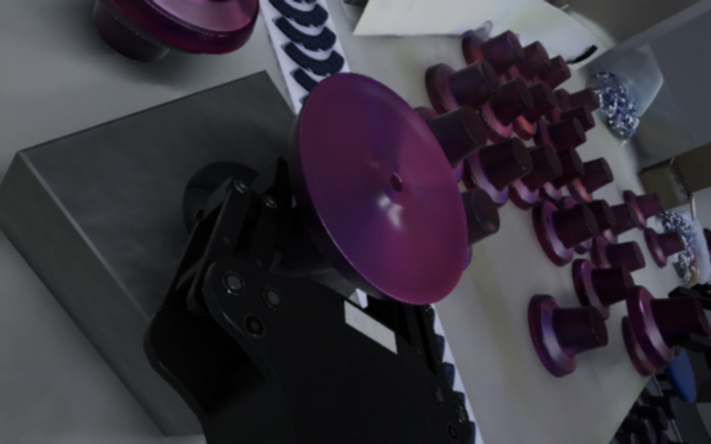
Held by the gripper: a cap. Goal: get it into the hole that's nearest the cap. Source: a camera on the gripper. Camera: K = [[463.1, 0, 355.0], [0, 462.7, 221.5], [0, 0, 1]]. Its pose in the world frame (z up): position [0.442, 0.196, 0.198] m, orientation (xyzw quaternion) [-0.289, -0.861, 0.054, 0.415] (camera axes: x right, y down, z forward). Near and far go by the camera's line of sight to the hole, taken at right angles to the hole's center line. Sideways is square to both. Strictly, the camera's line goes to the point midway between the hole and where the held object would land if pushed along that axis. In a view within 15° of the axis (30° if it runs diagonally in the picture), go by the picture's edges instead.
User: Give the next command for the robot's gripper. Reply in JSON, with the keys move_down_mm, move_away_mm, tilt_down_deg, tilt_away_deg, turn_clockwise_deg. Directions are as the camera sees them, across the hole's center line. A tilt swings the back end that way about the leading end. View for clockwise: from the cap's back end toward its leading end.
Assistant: {"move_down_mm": -16.7, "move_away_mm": -11.5, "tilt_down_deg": -1, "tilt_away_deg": -1, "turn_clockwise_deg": 0}
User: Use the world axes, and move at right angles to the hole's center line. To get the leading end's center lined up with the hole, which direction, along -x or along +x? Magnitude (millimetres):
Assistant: +x, 10 mm
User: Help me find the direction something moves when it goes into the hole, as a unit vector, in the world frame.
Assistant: [0.00, 0.00, -1.00]
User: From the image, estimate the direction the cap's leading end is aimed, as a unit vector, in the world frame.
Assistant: [0.02, -0.01, -1.00]
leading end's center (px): (306, 228)
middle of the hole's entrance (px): (240, 216)
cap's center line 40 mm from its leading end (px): (382, 190)
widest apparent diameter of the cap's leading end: 94 px
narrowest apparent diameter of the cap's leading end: 67 px
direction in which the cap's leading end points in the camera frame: [-0.70, 0.33, 0.64]
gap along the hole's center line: 16 mm
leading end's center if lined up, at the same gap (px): (263, 201)
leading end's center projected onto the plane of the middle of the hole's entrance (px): (282, 241)
